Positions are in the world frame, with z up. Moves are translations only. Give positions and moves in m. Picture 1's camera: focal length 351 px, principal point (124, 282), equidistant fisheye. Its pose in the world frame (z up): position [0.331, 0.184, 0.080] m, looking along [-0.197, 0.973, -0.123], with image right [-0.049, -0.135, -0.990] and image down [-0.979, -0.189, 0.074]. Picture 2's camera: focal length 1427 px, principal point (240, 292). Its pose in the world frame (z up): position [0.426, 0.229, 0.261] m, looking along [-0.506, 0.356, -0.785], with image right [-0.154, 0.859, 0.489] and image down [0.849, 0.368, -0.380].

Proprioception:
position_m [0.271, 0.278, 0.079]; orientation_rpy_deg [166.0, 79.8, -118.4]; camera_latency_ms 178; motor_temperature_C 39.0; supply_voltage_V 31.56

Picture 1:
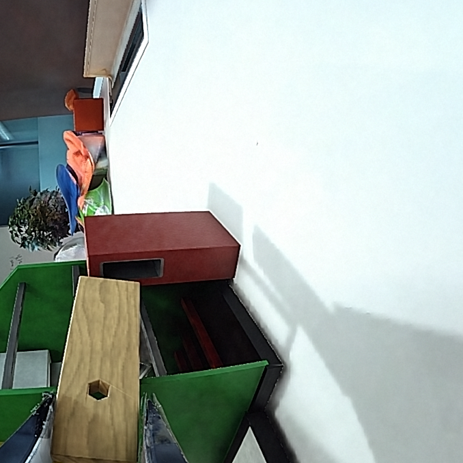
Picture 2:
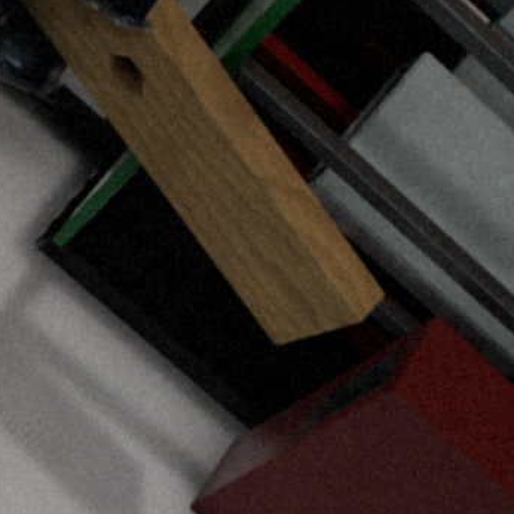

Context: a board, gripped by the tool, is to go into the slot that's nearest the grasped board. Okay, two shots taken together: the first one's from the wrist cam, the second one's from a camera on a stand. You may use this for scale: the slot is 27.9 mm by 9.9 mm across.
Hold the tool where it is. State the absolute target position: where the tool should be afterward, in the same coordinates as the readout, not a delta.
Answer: [0.271, 0.278, 0.079]

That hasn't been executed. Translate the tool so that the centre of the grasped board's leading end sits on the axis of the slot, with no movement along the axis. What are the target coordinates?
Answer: [0.270, 0.279, 0.066]
